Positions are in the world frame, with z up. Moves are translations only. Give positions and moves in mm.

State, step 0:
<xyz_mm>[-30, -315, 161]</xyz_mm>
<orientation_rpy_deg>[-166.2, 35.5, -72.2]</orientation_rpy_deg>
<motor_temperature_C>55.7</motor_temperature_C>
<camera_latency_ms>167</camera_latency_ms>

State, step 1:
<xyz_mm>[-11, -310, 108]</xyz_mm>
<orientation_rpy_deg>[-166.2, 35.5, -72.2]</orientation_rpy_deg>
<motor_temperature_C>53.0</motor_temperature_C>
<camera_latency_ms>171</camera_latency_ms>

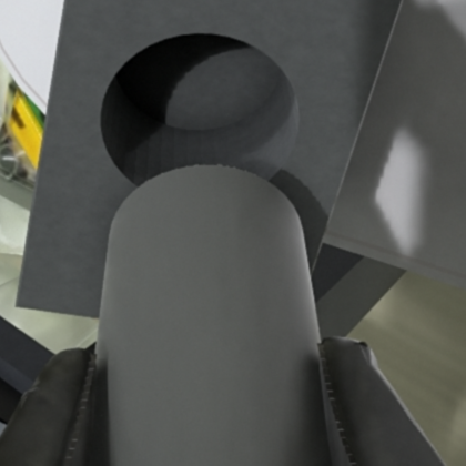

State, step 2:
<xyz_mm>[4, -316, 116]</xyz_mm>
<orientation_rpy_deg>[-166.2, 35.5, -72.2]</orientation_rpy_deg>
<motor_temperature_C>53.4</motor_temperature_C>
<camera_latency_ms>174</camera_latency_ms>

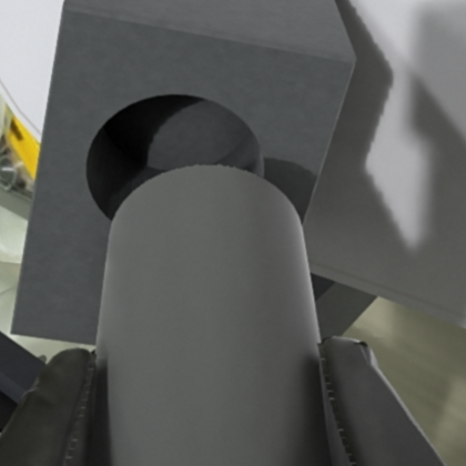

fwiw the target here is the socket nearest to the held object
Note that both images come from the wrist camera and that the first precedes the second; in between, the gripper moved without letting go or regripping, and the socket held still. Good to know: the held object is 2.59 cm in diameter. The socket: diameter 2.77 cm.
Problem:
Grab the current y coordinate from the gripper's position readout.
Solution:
-316
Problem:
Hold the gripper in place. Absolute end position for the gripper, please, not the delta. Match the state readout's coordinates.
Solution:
[4, -316, 116]
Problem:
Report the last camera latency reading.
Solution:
174 ms
